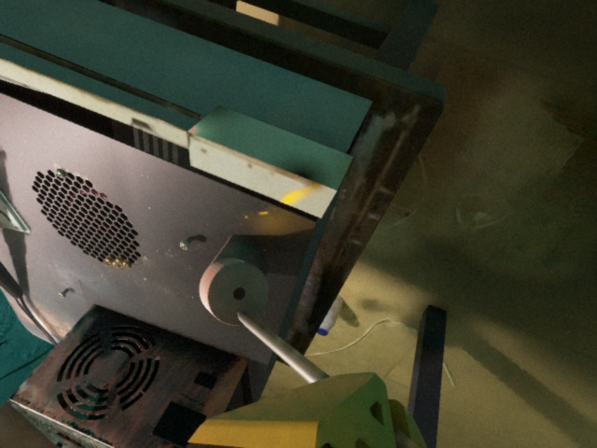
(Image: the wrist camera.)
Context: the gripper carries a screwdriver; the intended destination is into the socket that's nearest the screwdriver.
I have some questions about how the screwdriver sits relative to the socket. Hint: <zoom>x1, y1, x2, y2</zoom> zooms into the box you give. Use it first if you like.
<zoom>180, 270, 280, 370</zoom>
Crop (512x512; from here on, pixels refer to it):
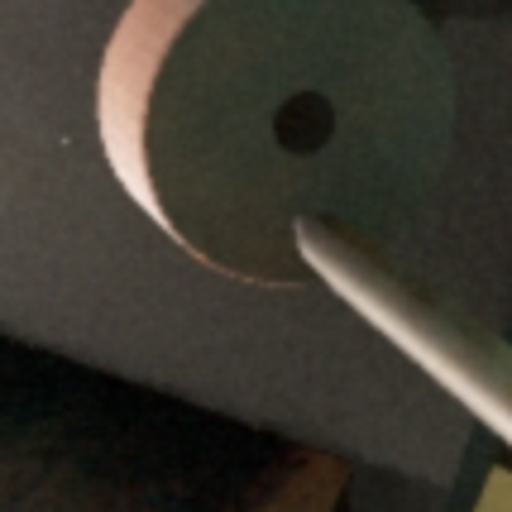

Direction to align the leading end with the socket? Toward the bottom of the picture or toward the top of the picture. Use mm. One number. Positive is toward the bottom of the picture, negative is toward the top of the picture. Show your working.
Leading end at (302, 221), socket at (304, 123)
Gap along the axis ≈ 2.0 mm
Pushed straight in, it lands at (295, 215)
Its miss has a component of 91.8 px toward the bottom of the picture
Scale that way ≈ 10.86 px/mm
Offset = 91.8 / 10.86 = 8.5 mm
Final answer: -8.5

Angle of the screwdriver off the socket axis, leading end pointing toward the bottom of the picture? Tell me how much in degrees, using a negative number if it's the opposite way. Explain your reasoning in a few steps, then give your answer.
Leading end at (302, 221)
30 mm back along its center line: (421, 321)
If it were straight, that would be at (420, 313)
The difference has a component of 8.4 px toward the bottom of the picture
At about 12.9 px/mm, that's 8.4 / 12.9 = 0.7 mm
Its rear end leans asin(0.7 / 30) = 1° that way, so its leading end points toward the top of the picture
Final answer: -1

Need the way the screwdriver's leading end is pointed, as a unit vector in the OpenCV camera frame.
[-0.44, -0.05, 0.89]
